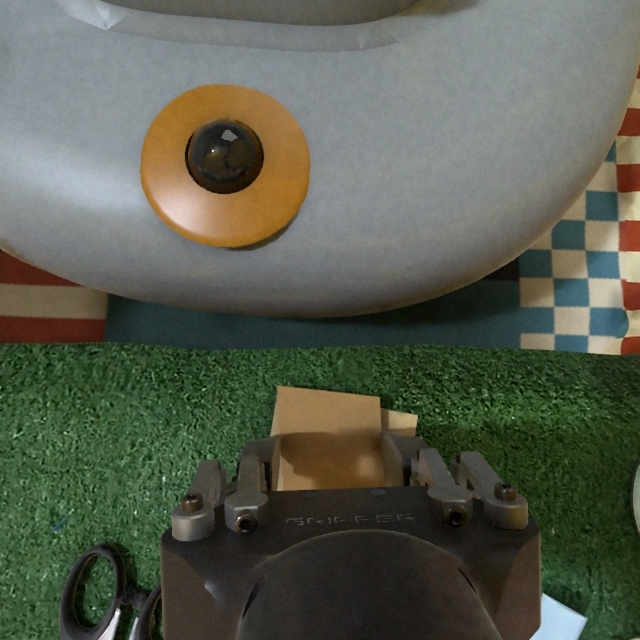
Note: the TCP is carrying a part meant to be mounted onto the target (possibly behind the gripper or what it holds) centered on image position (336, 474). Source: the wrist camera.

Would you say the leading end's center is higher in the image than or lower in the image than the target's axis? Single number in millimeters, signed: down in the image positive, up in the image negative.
-16.0
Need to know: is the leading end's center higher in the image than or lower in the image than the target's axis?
higher
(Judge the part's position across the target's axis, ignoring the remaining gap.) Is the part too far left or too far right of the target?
left
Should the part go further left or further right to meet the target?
right
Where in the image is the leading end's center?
(329, 443)
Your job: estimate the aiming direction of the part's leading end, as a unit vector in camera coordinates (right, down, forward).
[-0.02, 0.07, 1.00]
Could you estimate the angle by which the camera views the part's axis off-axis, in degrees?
11 degrees
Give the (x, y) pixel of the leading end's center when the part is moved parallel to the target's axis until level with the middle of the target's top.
(329, 441)
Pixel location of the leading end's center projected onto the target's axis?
(337, 476)
